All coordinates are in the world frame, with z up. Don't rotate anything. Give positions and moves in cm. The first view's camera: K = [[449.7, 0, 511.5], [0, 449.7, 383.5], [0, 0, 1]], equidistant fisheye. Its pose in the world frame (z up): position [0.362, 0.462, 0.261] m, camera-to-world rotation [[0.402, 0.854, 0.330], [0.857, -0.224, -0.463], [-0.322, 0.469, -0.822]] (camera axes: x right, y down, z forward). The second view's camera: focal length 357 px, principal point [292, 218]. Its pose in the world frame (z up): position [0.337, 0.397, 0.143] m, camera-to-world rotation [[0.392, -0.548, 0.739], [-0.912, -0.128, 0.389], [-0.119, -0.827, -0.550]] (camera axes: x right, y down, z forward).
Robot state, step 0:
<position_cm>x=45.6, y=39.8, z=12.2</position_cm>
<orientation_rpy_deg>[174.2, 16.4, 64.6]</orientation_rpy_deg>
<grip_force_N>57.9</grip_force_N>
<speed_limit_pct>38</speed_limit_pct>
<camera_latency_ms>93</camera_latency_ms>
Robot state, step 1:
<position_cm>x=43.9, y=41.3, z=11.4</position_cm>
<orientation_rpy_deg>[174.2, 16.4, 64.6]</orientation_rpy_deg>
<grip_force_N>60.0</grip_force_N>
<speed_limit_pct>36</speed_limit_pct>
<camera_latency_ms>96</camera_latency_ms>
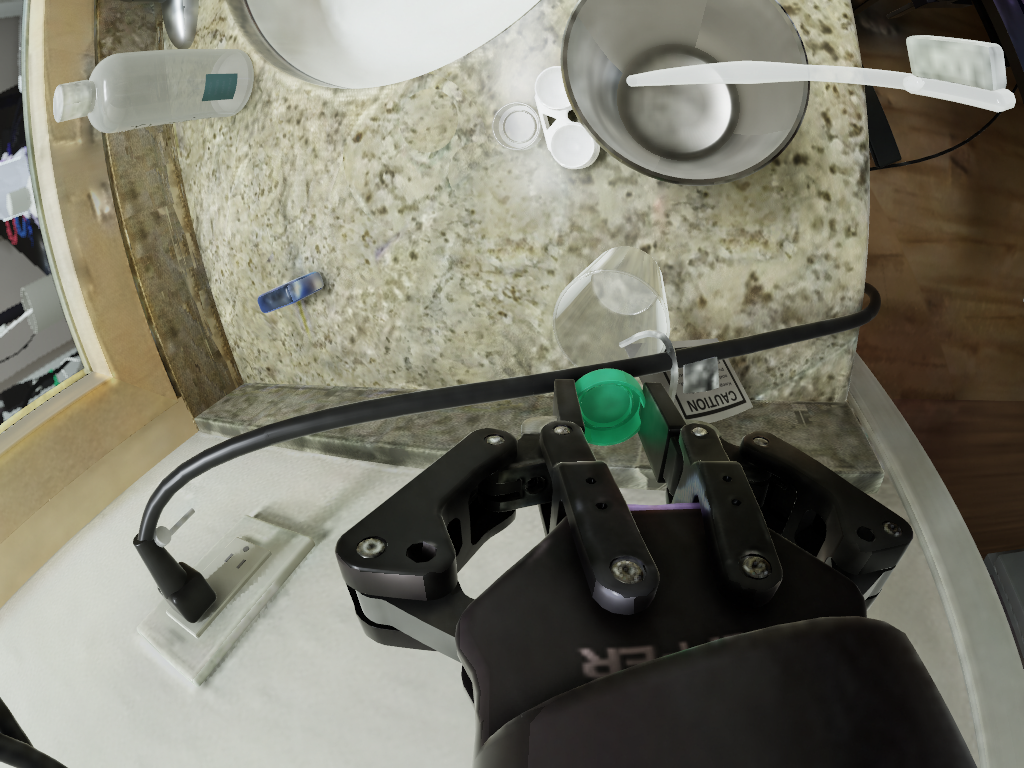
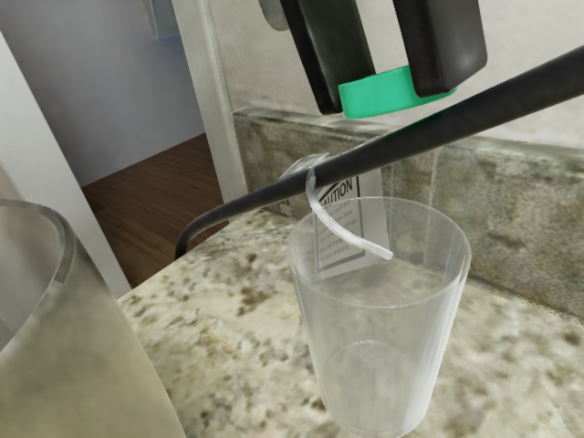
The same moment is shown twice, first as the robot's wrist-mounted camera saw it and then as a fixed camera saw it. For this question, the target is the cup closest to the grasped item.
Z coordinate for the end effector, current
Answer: 11.4 cm
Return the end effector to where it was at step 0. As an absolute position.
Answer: x=45.6, y=39.8, z=12.2
